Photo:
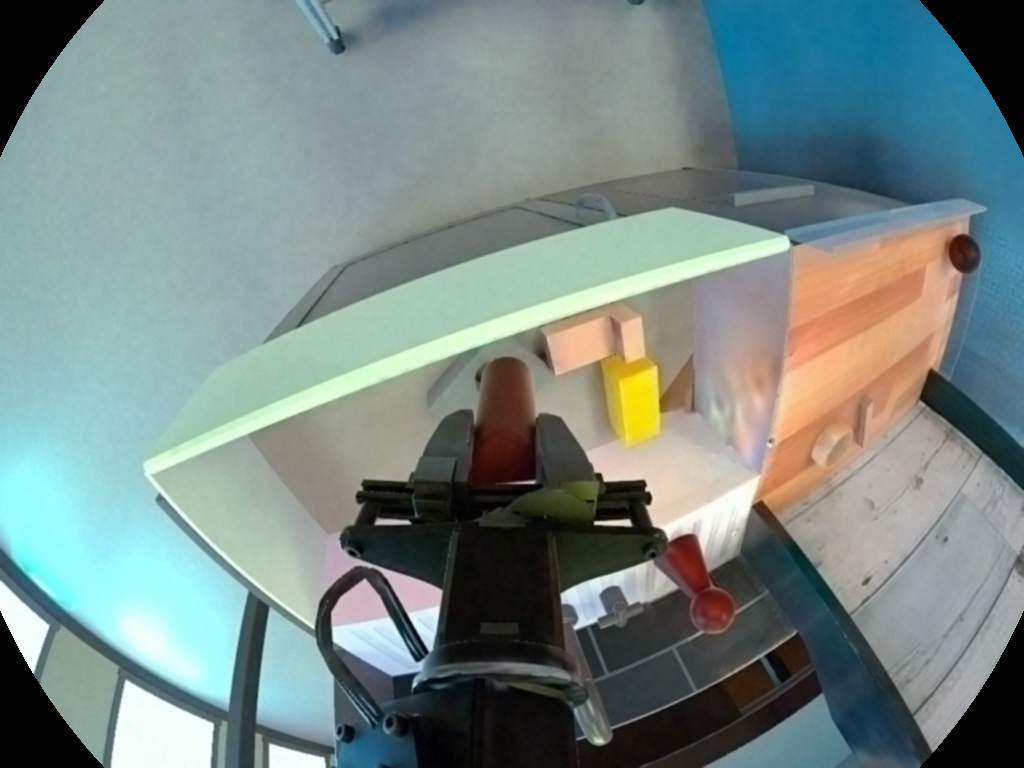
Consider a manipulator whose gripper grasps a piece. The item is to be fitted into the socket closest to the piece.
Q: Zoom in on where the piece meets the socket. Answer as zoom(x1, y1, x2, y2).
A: zoom(370, 240, 630, 500)
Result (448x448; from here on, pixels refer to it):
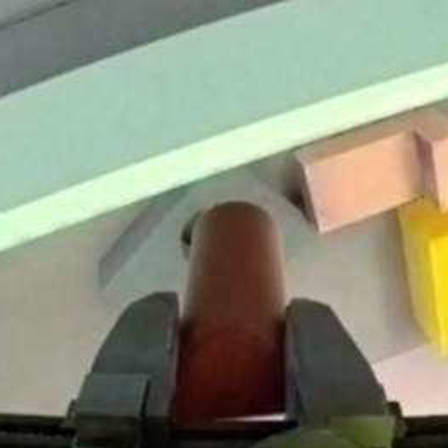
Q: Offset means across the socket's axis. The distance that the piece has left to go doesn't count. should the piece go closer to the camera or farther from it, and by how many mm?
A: farther from the camera, 12 mm
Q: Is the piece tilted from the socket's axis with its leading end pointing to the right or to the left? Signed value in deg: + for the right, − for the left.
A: 12
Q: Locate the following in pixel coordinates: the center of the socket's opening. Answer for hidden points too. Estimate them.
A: [221, 239]
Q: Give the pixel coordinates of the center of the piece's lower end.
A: [236, 239]
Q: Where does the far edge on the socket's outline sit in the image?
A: [234, 271]
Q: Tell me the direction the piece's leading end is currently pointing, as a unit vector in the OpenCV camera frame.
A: [0.00, -0.50, 0.87]
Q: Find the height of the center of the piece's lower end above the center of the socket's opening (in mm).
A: 24 mm
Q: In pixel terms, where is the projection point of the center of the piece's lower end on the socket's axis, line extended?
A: [236, 276]
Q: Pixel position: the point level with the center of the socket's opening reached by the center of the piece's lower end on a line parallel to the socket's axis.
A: [221, 205]
